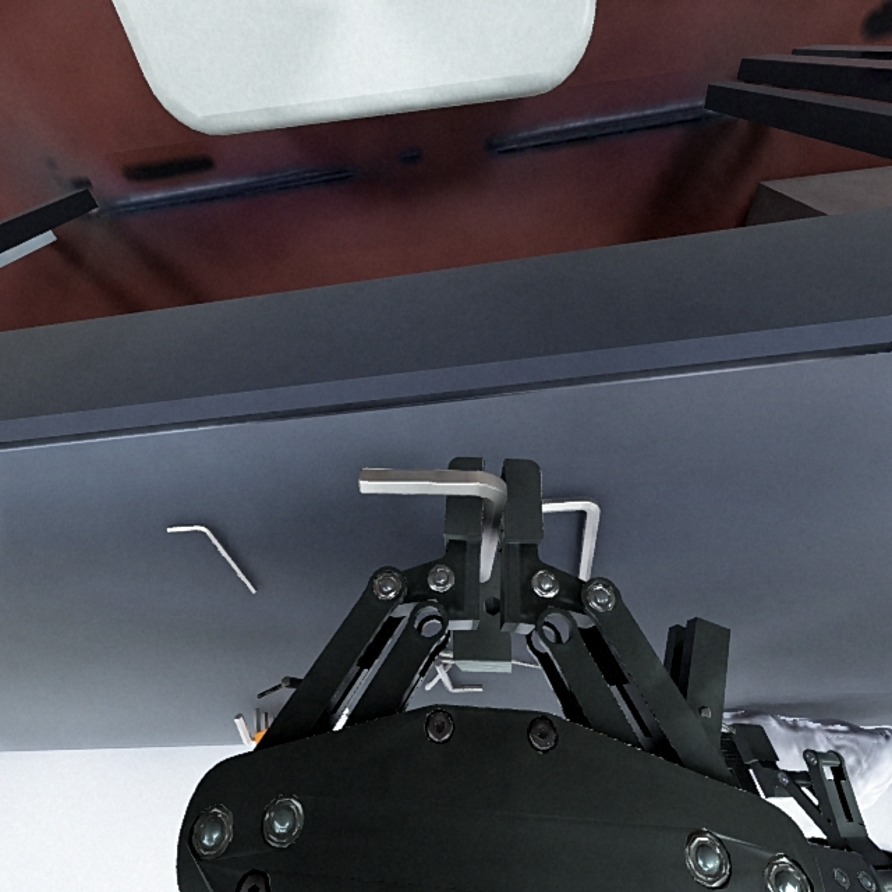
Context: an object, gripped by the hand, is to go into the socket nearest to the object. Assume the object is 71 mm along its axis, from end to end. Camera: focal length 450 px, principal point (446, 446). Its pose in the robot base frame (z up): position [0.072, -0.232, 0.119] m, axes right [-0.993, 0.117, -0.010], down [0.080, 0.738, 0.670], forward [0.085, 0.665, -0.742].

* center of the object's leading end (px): (482, 574)
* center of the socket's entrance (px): (492, 605)
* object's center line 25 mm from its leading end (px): (485, 551)
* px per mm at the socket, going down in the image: 2.8
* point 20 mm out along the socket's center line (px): (491, 593)
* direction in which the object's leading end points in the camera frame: [0.03, 0.50, 0.86]
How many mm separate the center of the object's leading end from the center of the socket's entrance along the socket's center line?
Hard to tell when looking along the axis: roughly 20 to 40 mm. A look from the side would settle it.
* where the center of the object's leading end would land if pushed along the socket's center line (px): (485, 595)
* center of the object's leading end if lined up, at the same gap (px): (490, 586)
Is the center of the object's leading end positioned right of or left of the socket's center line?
left
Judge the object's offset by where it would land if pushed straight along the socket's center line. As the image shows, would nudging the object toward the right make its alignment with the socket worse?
No
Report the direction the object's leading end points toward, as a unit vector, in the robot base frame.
[0.09, 0.95, -0.30]
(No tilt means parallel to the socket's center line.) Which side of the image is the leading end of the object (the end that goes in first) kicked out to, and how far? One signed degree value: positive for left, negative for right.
5°
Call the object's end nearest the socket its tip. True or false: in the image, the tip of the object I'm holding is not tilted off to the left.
False
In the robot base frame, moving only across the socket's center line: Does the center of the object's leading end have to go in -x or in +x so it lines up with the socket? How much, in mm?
2 mm -x
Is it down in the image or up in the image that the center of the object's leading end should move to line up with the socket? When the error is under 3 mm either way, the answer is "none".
down
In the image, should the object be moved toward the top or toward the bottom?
Bottom
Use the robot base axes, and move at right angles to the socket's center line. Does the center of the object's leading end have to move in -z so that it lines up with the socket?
no
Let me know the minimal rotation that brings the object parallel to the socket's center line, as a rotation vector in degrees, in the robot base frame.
[1, 1, 5]
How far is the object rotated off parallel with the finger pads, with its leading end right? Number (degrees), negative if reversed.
0
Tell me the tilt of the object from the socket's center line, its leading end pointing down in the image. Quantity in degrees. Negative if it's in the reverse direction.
-1
